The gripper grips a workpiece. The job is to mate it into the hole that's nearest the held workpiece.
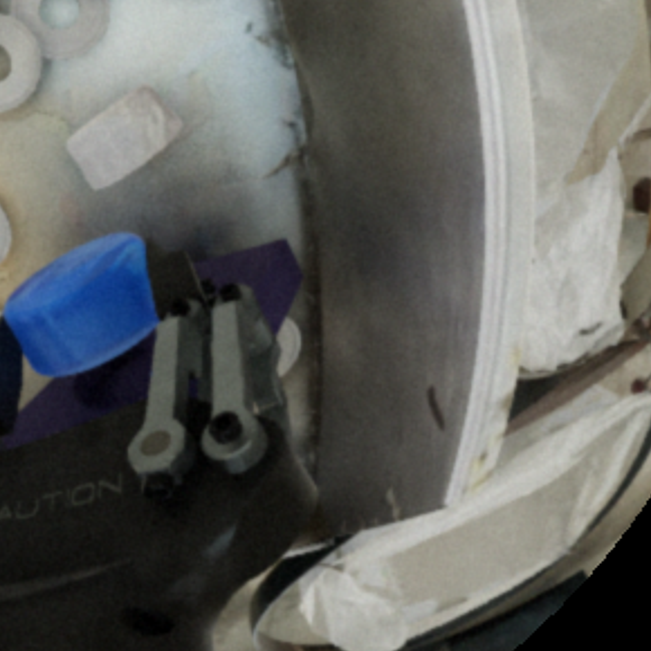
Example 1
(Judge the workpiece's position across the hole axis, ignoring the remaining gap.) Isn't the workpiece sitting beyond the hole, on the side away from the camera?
No

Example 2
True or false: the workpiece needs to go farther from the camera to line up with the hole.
True

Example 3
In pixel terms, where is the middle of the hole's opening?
(136, 358)

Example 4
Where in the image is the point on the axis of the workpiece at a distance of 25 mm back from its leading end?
(68, 271)

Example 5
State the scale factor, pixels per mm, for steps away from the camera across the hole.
1.1

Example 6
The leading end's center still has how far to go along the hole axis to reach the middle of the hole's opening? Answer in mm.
28 mm

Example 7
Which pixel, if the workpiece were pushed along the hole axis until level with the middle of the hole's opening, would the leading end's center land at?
(138, 381)

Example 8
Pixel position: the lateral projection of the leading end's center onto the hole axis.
(103, 306)
